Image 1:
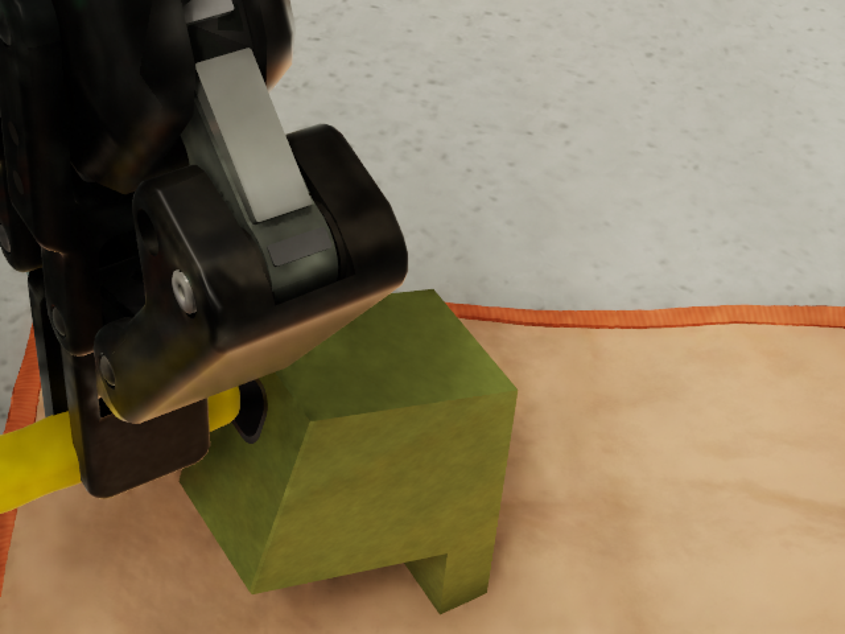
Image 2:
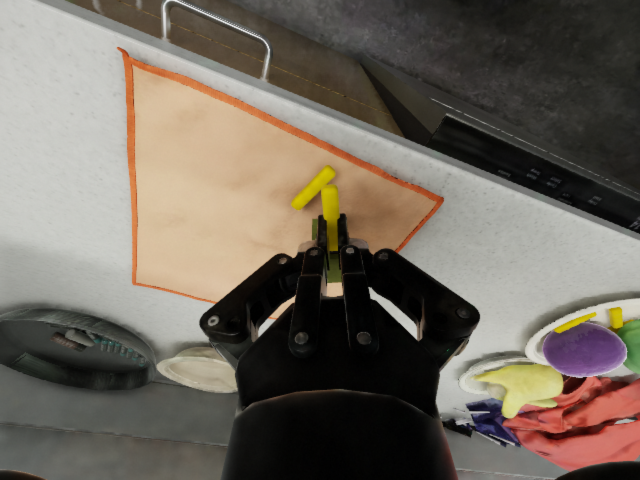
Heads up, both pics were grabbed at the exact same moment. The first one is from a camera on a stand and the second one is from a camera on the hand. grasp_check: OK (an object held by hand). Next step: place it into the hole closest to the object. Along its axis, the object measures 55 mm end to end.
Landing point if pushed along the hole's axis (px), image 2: (334, 251)
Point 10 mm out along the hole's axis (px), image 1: (195, 407)
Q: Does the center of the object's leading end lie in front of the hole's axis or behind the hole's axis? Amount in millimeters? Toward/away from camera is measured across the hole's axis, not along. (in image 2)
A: In front, 4.1 mm
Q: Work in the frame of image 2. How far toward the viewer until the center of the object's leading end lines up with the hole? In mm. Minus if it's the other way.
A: -4.1
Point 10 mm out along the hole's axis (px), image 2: (334, 240)
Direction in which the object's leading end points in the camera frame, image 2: [0.10, 0.77, 0.64]
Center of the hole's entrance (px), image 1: (244, 400)
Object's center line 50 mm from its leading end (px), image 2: (329, 193)
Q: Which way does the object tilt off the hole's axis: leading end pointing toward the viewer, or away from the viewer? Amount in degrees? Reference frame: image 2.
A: Toward, 17°
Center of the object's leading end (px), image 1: (232, 385)
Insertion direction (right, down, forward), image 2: [0.09, 0.55, 0.83]
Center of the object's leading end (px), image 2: (334, 248)
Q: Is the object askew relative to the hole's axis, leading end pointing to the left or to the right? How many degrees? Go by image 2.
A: 0°
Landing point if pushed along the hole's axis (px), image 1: (250, 382)
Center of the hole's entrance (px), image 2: (334, 246)
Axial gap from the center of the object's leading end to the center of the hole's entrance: 3.7 mm
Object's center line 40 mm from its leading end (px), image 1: (17, 467)
